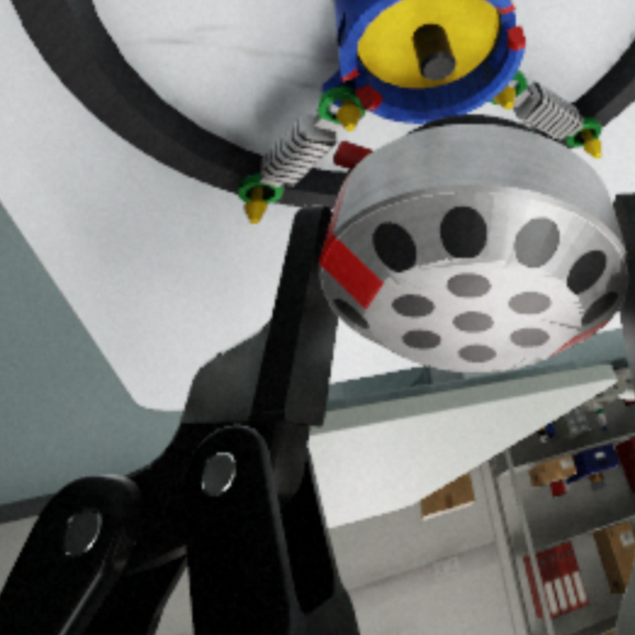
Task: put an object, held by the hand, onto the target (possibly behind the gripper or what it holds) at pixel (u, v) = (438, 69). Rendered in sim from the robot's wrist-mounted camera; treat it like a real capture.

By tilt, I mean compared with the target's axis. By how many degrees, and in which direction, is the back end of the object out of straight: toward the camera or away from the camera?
12°, toward the camera

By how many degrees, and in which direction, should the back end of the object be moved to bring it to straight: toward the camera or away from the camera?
12°, away from the camera

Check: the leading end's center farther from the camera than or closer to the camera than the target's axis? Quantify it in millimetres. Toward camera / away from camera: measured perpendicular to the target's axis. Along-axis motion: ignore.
closer, 0.1 mm

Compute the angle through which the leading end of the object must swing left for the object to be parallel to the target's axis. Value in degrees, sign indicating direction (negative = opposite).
+12
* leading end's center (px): [473, 184]
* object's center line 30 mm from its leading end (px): [473, 297]
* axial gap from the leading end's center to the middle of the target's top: 43.8 mm
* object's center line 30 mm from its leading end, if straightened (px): [508, 304]
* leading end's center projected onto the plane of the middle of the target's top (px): [438, 68]
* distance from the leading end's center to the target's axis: 0.1 mm
